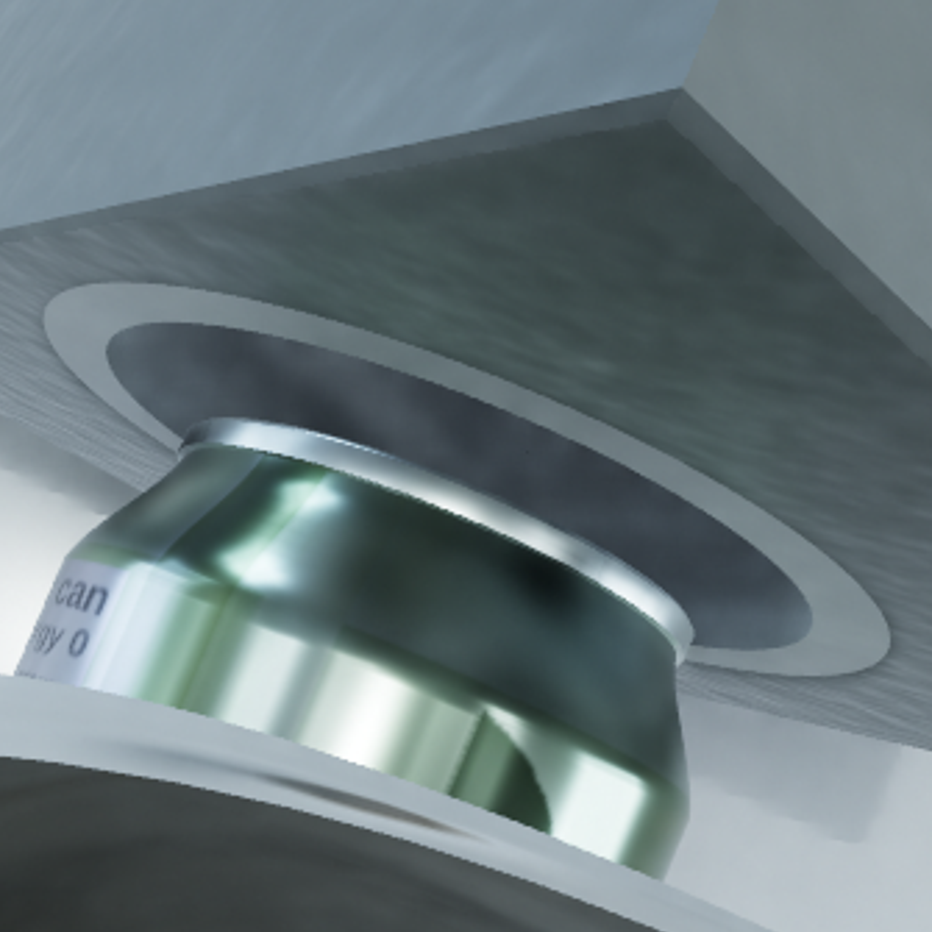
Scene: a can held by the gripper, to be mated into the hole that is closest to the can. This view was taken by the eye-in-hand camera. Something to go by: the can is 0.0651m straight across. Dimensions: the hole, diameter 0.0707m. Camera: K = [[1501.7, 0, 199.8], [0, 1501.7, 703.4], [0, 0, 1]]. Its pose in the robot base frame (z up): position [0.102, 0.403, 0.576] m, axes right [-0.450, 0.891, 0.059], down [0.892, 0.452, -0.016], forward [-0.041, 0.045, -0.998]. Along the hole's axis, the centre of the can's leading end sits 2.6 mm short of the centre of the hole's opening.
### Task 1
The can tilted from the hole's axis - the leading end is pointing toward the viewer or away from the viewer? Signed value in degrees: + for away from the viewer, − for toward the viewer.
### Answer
-0.1

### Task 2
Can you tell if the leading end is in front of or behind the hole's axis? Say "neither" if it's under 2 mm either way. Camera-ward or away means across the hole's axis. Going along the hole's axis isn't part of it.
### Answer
behind

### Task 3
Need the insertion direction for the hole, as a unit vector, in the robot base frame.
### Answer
[-1.00, -0.06, 0.00]

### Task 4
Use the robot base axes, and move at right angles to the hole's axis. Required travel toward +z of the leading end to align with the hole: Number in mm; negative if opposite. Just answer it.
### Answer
4.3

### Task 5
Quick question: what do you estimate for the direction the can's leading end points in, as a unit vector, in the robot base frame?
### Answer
[-1.00, -0.06, 0.00]

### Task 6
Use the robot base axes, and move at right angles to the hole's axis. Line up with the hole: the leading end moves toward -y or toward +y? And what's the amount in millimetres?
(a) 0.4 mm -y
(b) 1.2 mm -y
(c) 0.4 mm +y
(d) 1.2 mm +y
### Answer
b

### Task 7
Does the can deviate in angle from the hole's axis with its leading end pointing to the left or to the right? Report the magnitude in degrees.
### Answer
0.0°
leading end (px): (433, 536)
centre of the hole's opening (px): (442, 502)
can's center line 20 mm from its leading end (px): (354, 721)
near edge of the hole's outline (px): (484, 401)
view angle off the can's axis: 78.7°
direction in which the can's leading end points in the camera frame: [0.40, -0.92, 0.04]
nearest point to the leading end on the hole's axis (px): (432, 526)
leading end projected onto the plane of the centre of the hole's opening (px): (443, 513)
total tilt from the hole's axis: 0.1°
